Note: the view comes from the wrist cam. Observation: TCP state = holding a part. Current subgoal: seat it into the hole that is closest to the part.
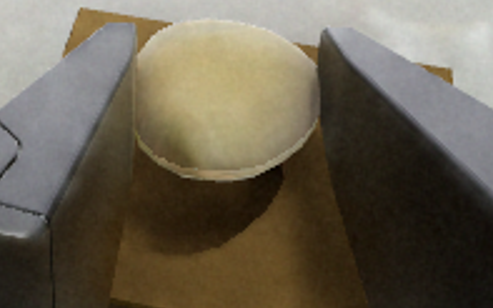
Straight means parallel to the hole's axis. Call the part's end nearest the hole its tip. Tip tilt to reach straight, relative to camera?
8° away from the camera.
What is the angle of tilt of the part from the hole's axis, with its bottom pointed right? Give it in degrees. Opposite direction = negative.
1
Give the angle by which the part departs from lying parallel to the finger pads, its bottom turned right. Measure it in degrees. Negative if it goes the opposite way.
0
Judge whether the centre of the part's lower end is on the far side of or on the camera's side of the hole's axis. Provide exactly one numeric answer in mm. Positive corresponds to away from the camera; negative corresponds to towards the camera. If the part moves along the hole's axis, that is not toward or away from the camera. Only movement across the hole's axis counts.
3
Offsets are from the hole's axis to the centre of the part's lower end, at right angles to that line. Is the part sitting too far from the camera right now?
Yes
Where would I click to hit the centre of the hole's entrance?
[181, 155]
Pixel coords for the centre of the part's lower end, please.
[220, 114]
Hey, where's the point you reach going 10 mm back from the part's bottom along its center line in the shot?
[225, 64]
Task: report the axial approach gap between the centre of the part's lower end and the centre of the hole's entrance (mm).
6
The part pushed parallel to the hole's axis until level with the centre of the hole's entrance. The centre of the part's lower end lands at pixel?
[218, 139]
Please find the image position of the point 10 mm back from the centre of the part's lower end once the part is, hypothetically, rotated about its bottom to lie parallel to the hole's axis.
[225, 72]
